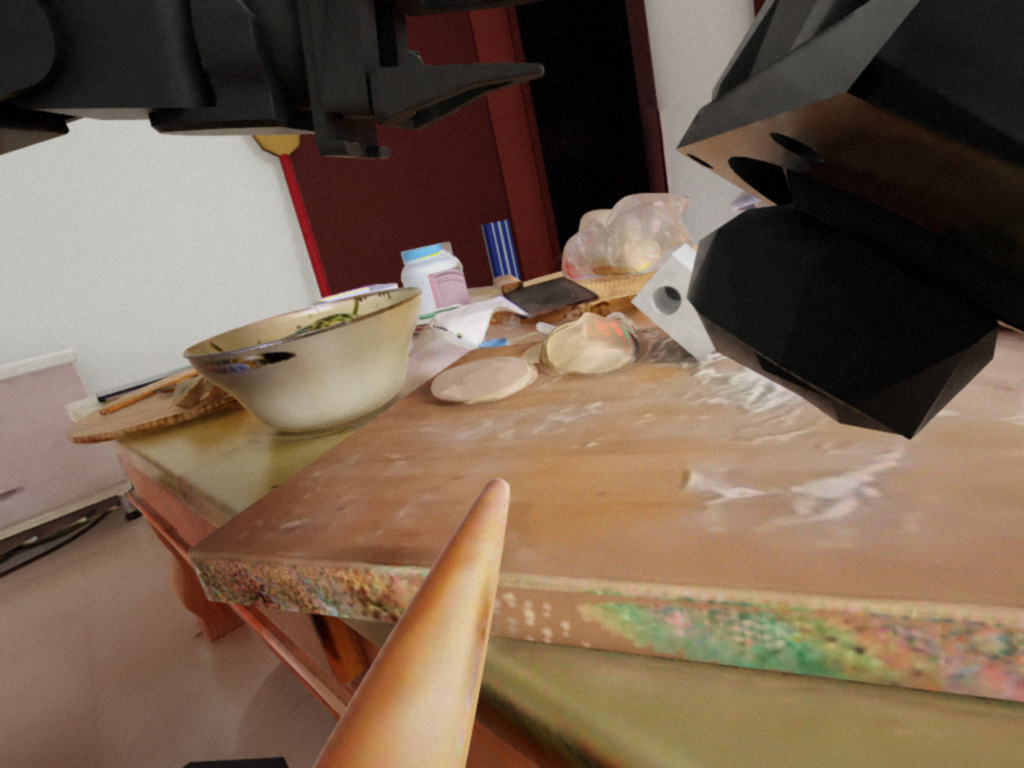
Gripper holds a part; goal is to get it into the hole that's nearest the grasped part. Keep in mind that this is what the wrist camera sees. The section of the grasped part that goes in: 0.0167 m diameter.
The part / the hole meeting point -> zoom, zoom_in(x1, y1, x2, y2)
zoom_in(240, 170, 750, 680)
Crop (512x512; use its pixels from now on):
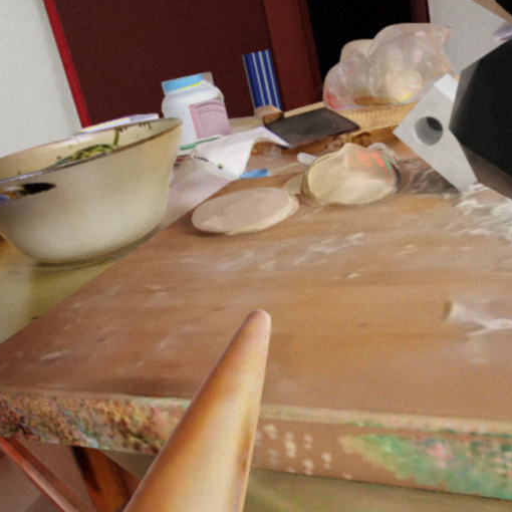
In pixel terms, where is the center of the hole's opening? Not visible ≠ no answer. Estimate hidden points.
(427, 131)
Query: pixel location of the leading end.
(261, 314)
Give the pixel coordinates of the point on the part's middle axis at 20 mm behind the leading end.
(238, 373)
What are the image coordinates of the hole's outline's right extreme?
(442, 132)
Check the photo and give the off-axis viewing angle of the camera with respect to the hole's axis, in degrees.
17°
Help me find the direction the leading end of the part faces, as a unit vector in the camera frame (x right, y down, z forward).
[0.24, -0.52, 0.82]
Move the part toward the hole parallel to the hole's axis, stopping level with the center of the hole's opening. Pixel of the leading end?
(427, 131)
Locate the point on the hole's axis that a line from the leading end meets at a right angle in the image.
(260, 313)
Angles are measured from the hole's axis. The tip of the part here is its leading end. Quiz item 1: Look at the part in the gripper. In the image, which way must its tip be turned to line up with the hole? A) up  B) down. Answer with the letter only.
B
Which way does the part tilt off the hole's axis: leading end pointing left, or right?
left
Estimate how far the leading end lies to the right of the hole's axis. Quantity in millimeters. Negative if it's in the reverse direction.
0.1
